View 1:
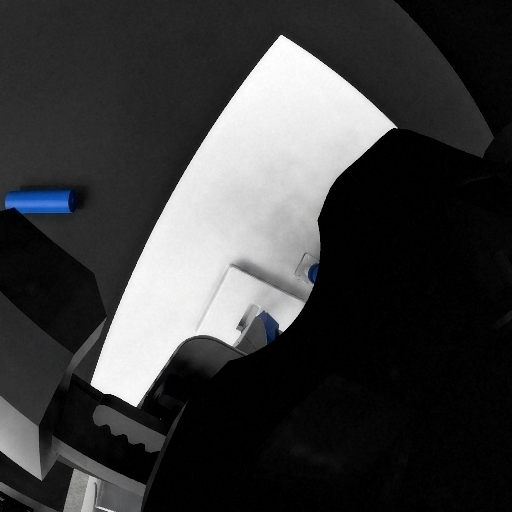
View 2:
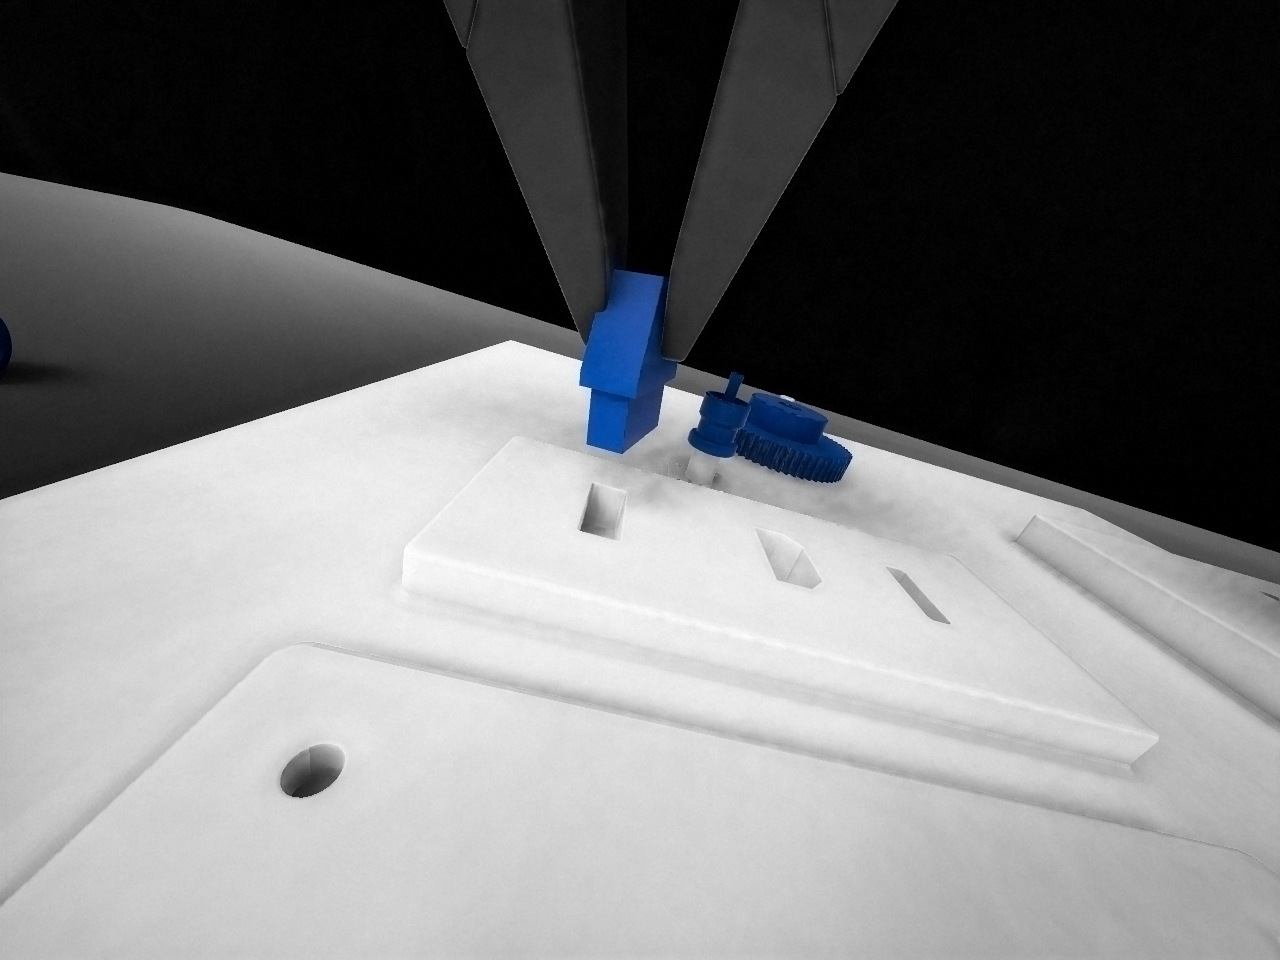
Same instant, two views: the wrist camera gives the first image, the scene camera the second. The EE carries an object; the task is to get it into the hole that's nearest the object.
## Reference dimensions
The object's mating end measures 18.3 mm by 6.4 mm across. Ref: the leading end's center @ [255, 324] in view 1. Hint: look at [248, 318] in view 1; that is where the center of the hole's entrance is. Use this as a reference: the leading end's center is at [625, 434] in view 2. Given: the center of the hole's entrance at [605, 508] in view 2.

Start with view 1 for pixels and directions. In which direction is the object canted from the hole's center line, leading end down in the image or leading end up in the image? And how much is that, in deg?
Down, 2°
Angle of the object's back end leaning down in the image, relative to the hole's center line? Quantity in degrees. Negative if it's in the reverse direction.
-2
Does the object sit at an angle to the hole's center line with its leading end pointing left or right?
Right
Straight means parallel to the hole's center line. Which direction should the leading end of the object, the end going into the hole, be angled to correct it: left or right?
left
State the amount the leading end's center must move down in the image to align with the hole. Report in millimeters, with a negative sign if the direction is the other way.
1.9
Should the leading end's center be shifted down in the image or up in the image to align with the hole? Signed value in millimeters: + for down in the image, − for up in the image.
1.9
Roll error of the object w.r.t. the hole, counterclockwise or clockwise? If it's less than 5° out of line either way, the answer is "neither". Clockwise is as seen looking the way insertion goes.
Clockwise
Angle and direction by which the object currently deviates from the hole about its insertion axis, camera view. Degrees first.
18° clockwise
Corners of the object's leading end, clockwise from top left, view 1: [240, 331], [264, 309], [271, 317], [248, 338]
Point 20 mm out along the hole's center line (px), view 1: [257, 331]
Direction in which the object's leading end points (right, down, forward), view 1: [-0.14, -0.12, 0.98]
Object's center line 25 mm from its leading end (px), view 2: [645, 282]
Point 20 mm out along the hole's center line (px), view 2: [633, 408]
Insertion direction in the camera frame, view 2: [-0.27, 0.88, 0.39]
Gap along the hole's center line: 14.5 mm
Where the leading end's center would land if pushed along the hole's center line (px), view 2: [605, 502]
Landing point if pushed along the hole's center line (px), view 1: [249, 315]
